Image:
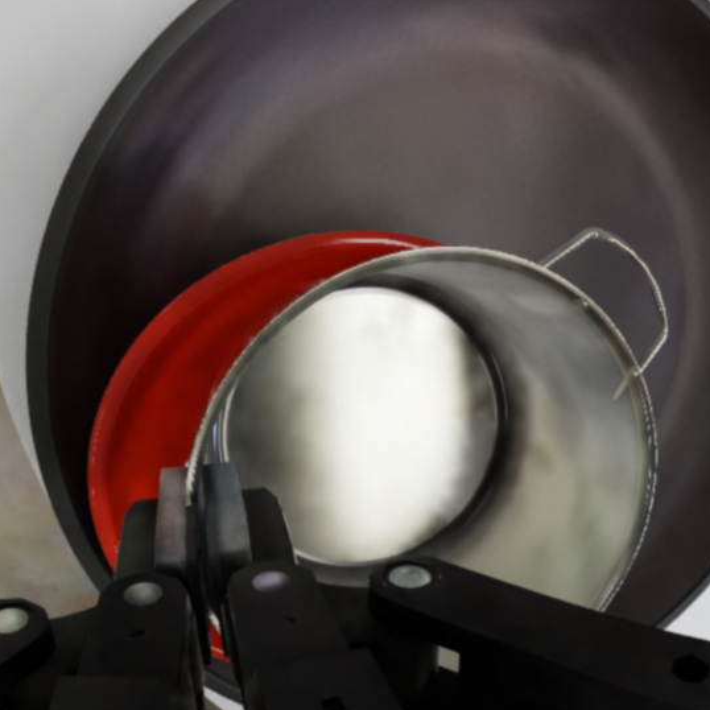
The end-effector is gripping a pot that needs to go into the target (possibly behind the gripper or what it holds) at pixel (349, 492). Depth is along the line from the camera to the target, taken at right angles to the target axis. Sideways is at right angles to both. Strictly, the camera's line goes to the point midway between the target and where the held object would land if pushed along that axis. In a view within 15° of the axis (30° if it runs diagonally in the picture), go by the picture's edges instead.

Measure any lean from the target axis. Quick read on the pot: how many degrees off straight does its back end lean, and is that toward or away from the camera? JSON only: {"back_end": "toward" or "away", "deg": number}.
{"back_end": "toward", "deg": 9.9}
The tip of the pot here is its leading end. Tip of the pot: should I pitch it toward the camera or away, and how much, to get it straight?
Toward, 9.9°
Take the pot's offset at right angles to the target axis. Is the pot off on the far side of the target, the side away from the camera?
No
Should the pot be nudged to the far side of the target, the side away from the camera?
Yes
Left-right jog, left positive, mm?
12.1 mm
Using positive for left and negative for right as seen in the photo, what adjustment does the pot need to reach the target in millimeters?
+12.1 mm
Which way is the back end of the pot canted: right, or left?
It's canted right.
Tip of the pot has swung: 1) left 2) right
1
